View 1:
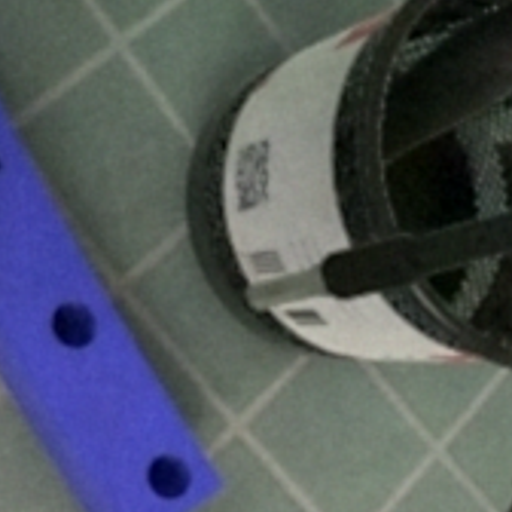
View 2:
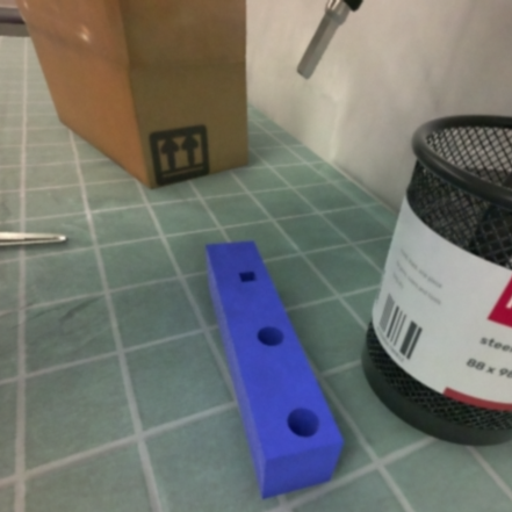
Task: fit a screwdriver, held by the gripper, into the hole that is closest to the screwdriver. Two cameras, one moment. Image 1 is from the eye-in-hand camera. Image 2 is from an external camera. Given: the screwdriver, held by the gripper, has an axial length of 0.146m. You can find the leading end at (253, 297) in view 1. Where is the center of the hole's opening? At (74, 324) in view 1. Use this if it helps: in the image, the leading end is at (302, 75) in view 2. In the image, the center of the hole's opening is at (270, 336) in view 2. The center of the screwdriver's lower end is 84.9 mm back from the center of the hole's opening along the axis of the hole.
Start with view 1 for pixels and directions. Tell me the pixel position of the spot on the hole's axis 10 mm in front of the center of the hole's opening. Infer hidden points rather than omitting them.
(89, 325)

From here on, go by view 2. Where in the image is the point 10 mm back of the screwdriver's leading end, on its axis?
(326, 31)

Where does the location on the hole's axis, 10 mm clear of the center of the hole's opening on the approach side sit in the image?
(272, 316)

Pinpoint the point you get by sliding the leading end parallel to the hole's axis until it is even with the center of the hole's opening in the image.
(279, 330)

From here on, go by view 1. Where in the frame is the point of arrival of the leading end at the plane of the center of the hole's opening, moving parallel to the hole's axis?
(83, 305)

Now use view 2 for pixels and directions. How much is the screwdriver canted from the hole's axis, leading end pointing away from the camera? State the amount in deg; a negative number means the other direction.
-4

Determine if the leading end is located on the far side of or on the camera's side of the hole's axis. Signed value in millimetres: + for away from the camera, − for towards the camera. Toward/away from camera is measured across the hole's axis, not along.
4

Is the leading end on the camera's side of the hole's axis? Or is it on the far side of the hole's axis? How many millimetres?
far side, 4 mm

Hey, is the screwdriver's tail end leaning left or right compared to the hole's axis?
right

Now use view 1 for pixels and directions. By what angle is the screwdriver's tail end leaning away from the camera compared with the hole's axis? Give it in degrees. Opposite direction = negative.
27

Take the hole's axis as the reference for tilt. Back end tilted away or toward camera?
away
